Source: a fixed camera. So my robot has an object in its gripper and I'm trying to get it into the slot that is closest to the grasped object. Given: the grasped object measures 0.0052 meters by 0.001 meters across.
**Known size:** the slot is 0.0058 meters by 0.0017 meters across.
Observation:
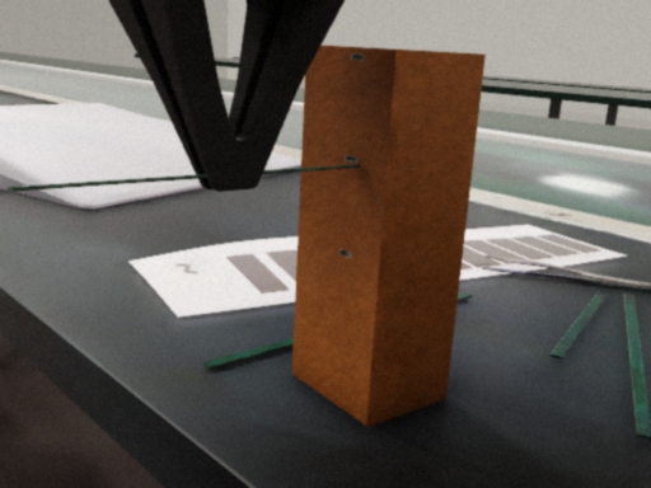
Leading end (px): [355, 166]
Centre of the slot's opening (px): [350, 159]
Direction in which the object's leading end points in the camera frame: [0.80, -0.12, 0.59]

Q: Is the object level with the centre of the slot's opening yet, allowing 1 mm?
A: Yes
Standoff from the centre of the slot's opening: 0.6 mm
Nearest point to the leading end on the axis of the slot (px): [349, 159]
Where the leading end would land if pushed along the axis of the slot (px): [356, 166]

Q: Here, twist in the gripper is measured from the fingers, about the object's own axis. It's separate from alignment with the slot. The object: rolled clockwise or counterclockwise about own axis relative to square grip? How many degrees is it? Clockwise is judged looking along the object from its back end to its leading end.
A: Can't tell exactly from this view: probably between 11° clockwise and 20° counterclockwise. A closer look or another angle would help.

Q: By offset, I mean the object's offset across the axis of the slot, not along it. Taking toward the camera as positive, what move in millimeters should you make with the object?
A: -2.7 mm

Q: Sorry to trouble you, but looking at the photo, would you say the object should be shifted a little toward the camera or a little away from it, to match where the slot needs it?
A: away

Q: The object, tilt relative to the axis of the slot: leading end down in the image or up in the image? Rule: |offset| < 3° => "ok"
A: ok

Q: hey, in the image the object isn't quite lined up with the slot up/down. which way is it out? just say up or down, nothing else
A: down

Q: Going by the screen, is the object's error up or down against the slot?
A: The error is down on the screen.

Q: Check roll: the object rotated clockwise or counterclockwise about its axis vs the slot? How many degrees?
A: Unclear from this view: probably between 7° counterclockwise and 39° counterclockwise. A closer look or another angle would help.
